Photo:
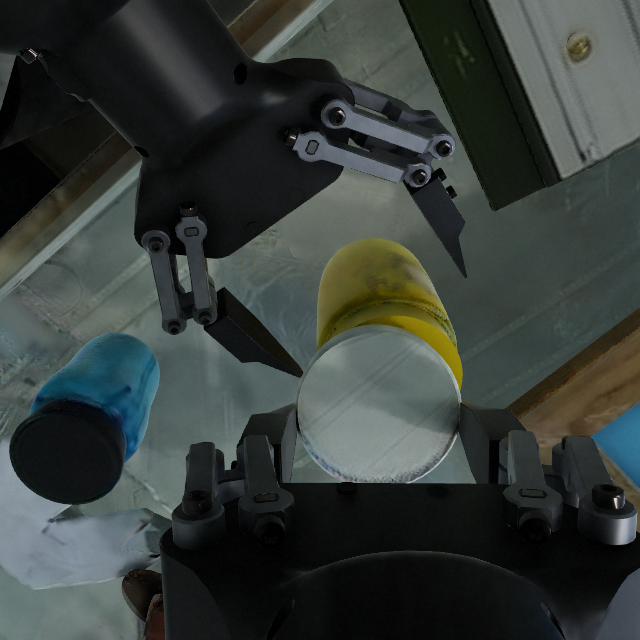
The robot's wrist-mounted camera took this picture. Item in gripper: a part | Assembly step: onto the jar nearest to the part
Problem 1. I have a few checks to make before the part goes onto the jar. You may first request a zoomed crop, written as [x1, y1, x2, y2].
[250, 240, 520, 510]
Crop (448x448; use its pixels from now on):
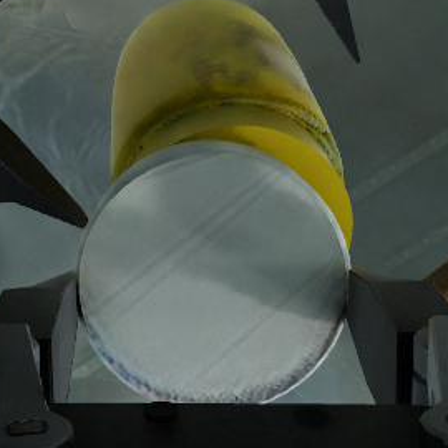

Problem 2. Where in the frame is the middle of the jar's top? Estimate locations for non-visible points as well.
(236, 232)

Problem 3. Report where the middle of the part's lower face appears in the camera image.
(208, 263)

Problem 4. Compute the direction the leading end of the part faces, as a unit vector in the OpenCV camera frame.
[0.05, -0.18, 0.98]

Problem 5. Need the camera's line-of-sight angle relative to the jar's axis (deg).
29

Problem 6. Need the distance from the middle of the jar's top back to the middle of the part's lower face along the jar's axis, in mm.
7.1

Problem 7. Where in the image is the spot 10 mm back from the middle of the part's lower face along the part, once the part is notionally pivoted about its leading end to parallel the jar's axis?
(212, 286)

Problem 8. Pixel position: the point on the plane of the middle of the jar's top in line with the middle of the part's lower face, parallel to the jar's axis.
(206, 247)

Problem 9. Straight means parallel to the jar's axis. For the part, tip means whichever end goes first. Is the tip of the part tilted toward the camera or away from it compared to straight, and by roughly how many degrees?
Away from the camera, 13°

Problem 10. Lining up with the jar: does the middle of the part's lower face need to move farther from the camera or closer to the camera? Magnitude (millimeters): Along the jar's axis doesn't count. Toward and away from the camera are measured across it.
2.9 mm closer

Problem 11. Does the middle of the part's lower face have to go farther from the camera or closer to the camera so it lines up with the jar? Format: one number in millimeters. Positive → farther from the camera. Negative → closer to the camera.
-2.9

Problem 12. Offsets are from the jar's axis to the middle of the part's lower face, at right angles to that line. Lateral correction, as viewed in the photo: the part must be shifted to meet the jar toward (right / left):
Right

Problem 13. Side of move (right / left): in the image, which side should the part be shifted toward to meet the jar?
Right

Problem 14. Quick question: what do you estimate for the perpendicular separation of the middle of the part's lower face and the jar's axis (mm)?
7.9
